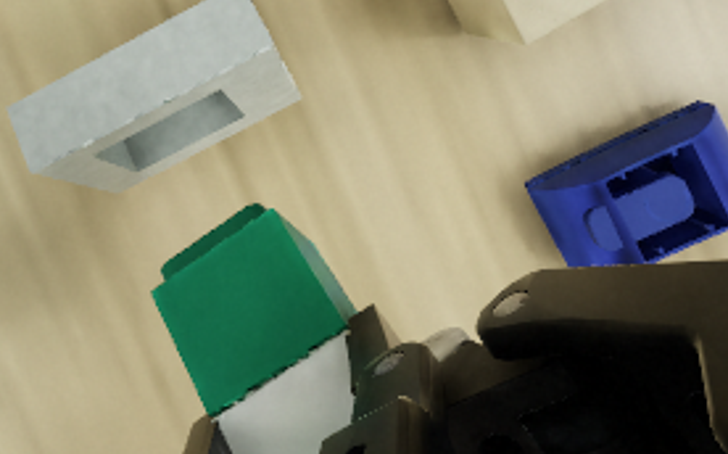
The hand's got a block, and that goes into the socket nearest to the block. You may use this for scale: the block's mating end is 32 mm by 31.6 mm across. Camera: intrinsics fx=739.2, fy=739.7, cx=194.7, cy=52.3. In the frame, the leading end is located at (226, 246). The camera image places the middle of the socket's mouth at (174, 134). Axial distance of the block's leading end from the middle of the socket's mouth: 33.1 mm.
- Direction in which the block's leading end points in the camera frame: [-0.44, -0.69, 0.57]
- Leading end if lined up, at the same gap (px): (228, 252)
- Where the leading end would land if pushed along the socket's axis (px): (169, 120)
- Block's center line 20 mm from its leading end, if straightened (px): (265, 332)
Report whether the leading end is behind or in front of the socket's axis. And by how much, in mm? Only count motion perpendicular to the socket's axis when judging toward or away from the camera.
Hard to tell from this view: probably between 16 mm in front and 4 mm in front. I'd look again from closer, or from another side.
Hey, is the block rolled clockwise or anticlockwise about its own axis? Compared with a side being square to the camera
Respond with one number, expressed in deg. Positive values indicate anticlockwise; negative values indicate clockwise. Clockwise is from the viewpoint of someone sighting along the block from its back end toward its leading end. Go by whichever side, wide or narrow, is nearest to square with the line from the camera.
13
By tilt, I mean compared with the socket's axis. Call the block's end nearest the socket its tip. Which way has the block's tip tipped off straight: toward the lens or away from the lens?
Away from the lens, by 15°.
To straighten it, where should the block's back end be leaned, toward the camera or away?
It should be leaned away from the camera.
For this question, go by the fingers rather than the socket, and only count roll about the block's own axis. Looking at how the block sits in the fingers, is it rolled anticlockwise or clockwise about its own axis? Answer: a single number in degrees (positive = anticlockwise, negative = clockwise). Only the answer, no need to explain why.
1
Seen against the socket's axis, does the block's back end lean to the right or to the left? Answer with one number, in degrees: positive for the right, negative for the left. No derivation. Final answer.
4
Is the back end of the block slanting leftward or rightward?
It slants rightward.
